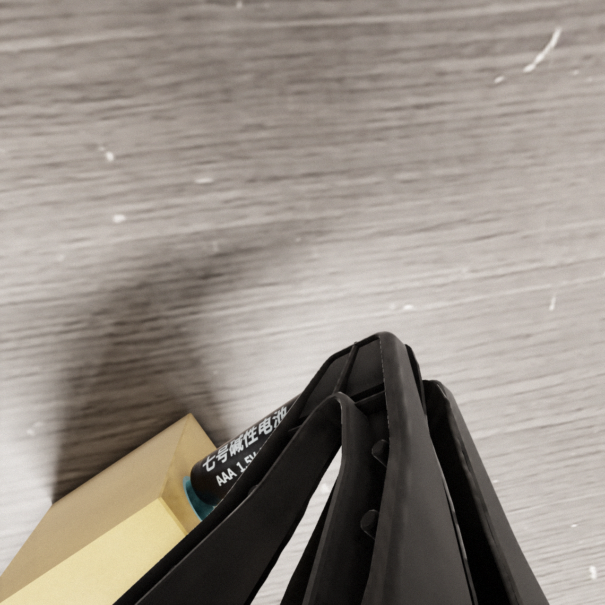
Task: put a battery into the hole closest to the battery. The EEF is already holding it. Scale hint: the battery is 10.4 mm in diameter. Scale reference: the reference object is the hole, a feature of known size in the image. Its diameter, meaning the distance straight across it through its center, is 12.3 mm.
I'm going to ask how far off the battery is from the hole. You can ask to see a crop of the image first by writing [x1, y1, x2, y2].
[140, 450, 290, 600]
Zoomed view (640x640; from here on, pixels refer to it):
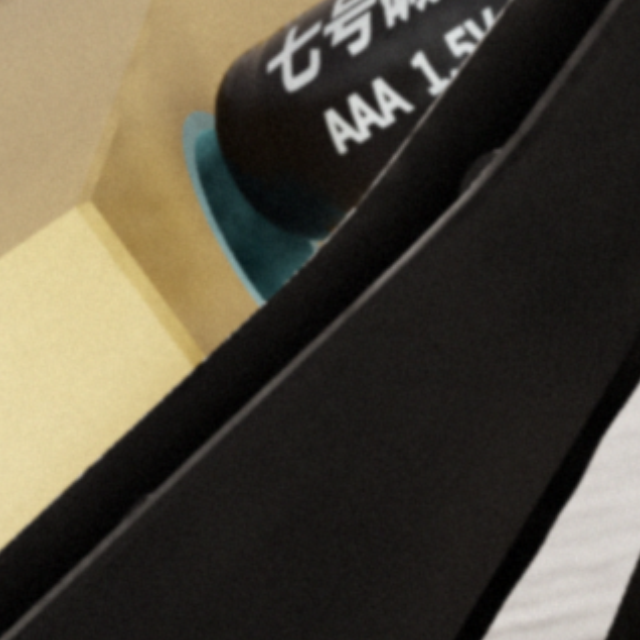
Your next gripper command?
Tilt the battery's back end 26° away from the camera, pivoting on its leading end. Move the battery 3 mm down in the image. Then push it straight in.
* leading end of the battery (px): (286, 148)
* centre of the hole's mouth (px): (266, 236)
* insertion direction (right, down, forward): [-0.83, 0.56, 0.02]
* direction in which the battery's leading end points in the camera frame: [-0.71, 0.53, 0.46]
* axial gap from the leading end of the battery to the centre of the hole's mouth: 3 mm
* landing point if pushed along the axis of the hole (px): (235, 182)
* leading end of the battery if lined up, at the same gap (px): (317, 202)
